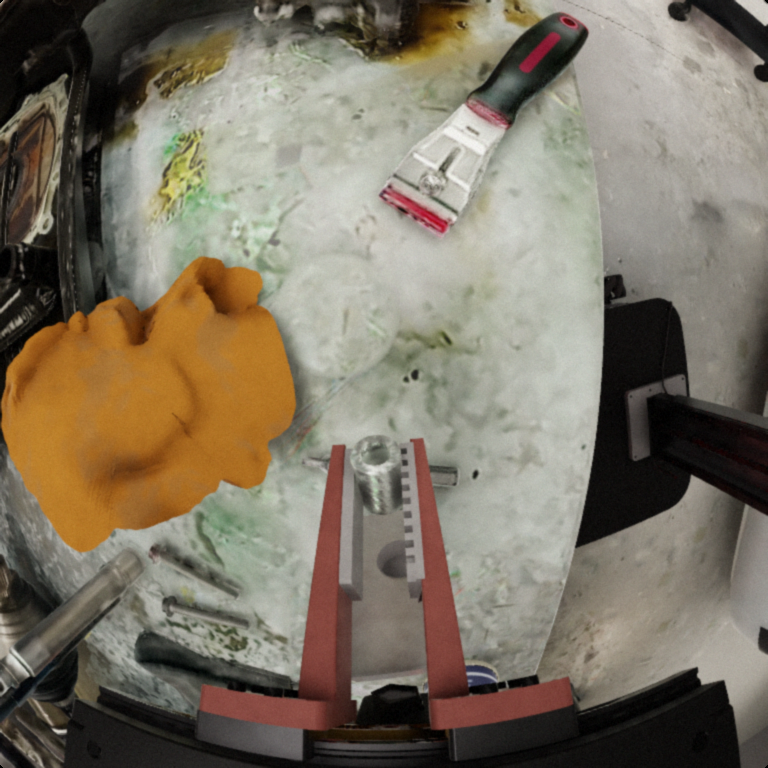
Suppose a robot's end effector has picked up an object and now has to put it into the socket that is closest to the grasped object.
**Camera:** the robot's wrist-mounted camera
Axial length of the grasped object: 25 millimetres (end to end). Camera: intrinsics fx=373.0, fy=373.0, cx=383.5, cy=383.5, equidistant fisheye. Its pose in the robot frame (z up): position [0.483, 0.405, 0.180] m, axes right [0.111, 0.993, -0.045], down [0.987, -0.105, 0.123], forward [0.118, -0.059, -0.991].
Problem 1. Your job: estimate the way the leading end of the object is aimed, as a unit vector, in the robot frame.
[0.80, -0.02, -0.60]
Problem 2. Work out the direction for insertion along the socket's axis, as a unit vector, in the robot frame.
[0.84, 0.00, -0.54]
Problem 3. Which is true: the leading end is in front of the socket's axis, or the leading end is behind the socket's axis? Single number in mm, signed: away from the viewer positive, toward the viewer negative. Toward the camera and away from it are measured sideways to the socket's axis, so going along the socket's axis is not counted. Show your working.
Leading end at (384, 498), socket at (399, 559)
Gap along the axis ≈ 44.5 mm
Pushed straight in, it lands at (397, 554)
Its miss has a component of 5.2 px away from the viewer
Scale that way ≈ 2.14 px/mm
Offset = 5.2 / 2.14 = 2.4 mm
=> +2.4
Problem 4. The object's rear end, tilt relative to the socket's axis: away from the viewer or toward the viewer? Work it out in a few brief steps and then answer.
If it were straight, the object would be seen about 34° from end-on
It's seen about 29° from end-on
Its rear end leans 34 - 29 = 5° toward the viewer, so its leading end points away from the viewer
=> Toward
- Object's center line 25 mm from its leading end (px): (375, 454)
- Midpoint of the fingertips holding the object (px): (380, 463)
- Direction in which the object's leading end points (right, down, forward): [0.10, 0.72, 0.69]
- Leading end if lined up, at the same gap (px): (386, 504)
